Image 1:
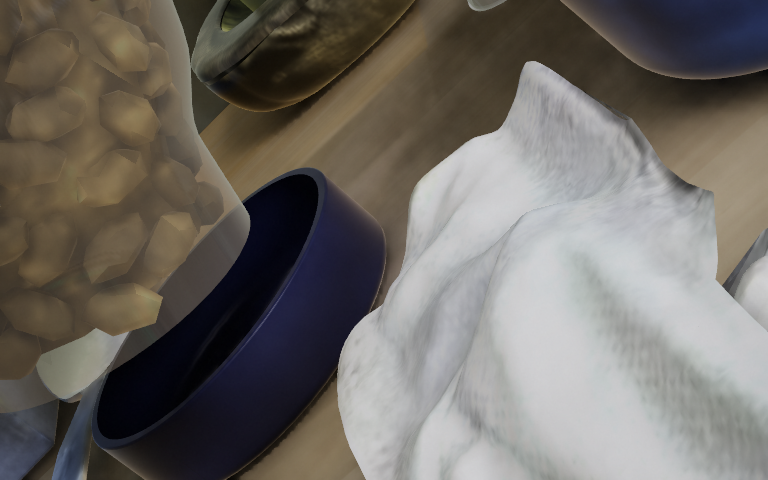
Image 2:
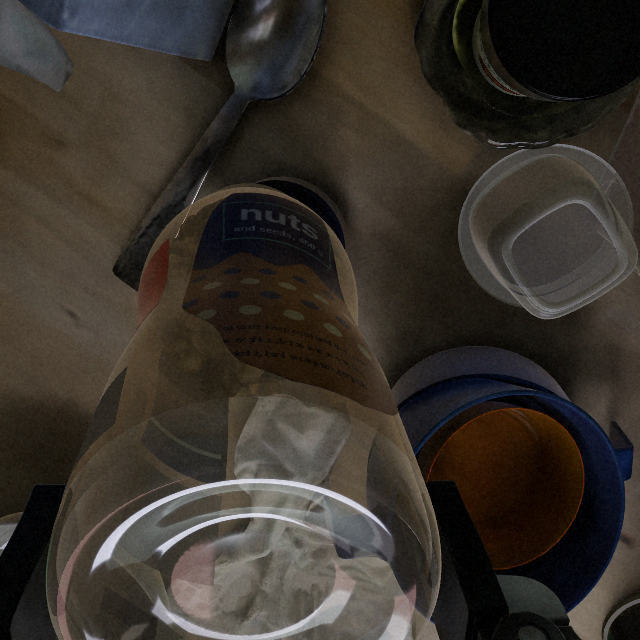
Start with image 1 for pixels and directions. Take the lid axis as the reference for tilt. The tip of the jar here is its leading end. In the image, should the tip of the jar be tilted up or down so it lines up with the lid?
up
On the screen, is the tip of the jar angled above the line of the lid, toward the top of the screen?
No
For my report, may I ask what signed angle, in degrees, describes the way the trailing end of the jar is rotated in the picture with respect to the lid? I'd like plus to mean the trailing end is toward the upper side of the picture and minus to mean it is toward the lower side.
+15°
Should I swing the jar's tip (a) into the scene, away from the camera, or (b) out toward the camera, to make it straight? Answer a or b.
b
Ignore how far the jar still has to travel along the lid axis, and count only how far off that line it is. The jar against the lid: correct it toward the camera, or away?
toward the camera
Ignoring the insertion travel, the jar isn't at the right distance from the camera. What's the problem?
It's too far from the camera.
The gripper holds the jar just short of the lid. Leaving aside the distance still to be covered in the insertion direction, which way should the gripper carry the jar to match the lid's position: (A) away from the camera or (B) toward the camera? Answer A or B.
B
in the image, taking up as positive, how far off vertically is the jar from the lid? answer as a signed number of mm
-11.0 mm
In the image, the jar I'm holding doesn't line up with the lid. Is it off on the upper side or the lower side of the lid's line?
lower
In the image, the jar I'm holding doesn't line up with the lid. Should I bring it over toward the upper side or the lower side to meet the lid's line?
upper
